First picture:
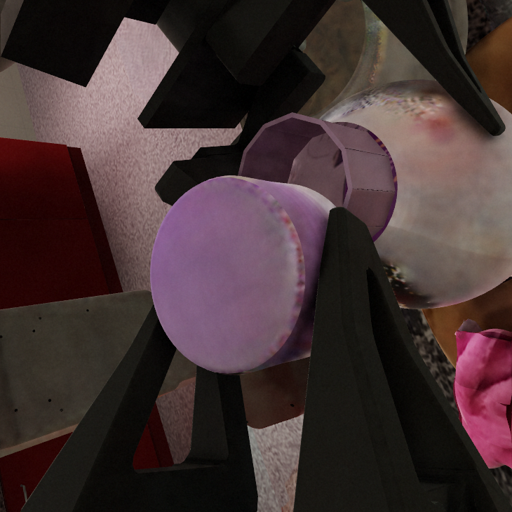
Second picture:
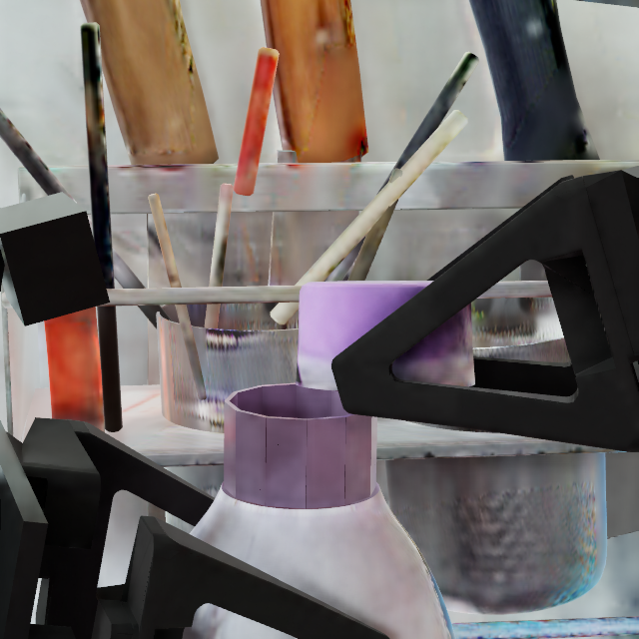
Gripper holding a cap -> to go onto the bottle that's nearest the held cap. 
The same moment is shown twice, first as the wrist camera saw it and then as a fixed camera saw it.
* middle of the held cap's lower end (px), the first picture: (279, 270)
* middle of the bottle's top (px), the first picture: (288, 186)
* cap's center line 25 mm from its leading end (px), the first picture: (225, 273)
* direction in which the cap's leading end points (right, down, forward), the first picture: [0.54, 0.06, 0.84]
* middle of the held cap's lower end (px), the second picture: (385, 385)
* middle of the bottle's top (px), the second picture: (301, 400)
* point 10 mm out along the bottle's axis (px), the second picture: (301, 365)
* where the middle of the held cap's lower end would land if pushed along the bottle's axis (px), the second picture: (384, 407)
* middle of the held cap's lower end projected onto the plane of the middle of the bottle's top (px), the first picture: (293, 268)
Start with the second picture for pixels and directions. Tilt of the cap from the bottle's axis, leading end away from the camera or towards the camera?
towards
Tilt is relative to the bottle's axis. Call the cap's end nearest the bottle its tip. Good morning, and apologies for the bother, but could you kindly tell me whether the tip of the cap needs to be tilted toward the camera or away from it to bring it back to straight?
Away
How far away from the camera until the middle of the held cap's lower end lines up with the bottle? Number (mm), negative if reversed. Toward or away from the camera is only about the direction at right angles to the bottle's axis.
6.9
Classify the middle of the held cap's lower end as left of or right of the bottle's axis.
right
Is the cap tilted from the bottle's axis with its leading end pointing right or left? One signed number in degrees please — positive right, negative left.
1
